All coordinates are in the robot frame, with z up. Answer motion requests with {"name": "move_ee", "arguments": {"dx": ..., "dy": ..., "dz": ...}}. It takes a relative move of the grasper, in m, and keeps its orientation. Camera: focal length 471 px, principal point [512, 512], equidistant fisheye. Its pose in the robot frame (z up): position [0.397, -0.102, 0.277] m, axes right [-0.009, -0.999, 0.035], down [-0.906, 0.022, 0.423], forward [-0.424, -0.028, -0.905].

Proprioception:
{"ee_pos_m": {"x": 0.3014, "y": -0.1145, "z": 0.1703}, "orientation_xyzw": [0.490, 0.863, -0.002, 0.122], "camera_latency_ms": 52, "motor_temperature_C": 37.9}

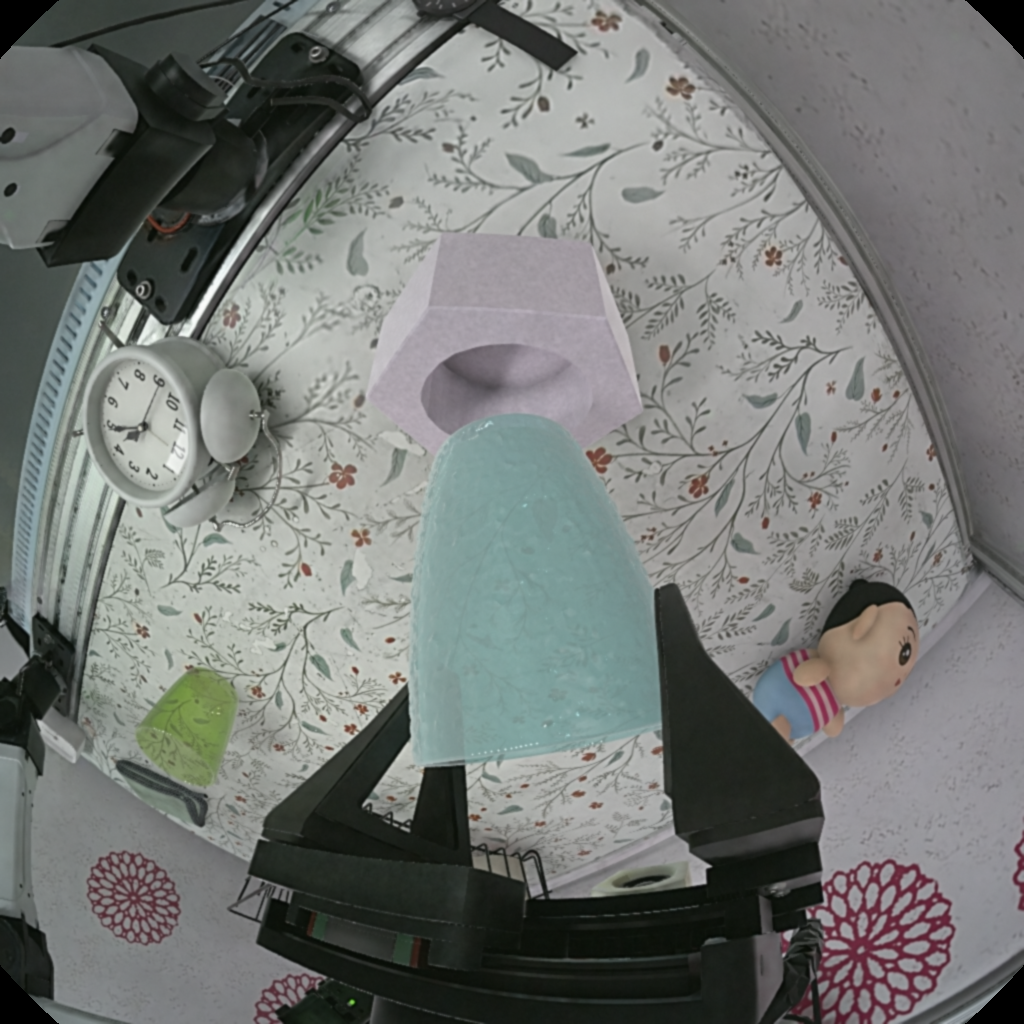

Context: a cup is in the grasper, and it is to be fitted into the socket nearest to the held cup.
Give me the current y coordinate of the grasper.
-0.1145 m
